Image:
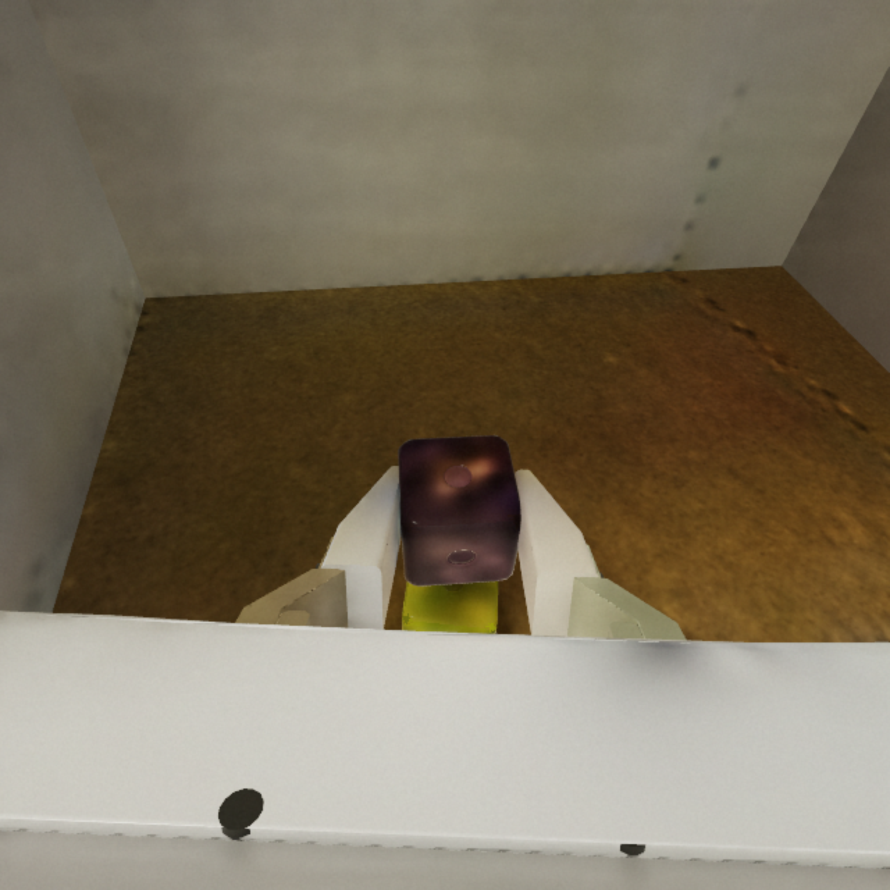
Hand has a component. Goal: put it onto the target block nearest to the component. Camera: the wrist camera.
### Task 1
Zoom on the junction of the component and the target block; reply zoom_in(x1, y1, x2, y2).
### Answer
zoom_in(290, 460, 570, 740)
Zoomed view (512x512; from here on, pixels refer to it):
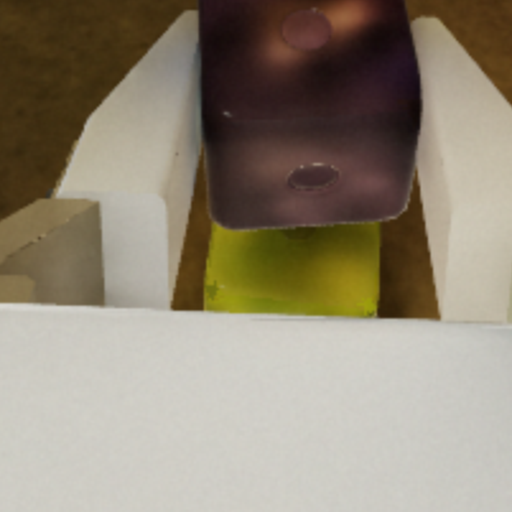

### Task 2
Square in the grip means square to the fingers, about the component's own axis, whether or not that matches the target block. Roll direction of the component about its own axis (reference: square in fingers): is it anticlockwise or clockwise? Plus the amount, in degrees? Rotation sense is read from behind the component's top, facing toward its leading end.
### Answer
6.7° anticlockwise

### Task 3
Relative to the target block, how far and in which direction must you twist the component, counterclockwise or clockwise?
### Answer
Twist it 9.6° clockwise.

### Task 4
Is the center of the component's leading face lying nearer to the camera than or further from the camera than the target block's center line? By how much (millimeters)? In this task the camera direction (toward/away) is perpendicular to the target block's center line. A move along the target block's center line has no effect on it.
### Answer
0 mm

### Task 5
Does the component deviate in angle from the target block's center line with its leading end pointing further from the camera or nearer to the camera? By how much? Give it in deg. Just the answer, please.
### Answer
0.5° nearer

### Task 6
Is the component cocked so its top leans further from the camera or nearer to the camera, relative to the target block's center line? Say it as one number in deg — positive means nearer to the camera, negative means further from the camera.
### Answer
-0.5

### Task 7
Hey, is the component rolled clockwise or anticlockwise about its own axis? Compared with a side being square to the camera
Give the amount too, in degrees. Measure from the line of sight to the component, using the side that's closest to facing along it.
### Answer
7.7° anticlockwise

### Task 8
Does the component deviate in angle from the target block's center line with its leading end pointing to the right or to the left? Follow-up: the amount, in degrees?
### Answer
1.1° right

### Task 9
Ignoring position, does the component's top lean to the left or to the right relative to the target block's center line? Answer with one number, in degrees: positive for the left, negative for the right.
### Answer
+1.1

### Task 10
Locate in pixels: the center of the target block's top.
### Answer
[295, 221]

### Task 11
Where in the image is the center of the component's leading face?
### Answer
[300, 147]

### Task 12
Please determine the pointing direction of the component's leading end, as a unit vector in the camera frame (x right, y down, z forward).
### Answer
[-0.01, 0.67, 0.74]

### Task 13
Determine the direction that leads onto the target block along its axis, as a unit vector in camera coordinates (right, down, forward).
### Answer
[-0.03, 0.66, 0.75]

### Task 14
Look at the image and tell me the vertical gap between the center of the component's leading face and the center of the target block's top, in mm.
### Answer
28

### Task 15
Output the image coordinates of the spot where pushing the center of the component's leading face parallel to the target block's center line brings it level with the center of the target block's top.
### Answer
[294, 220]
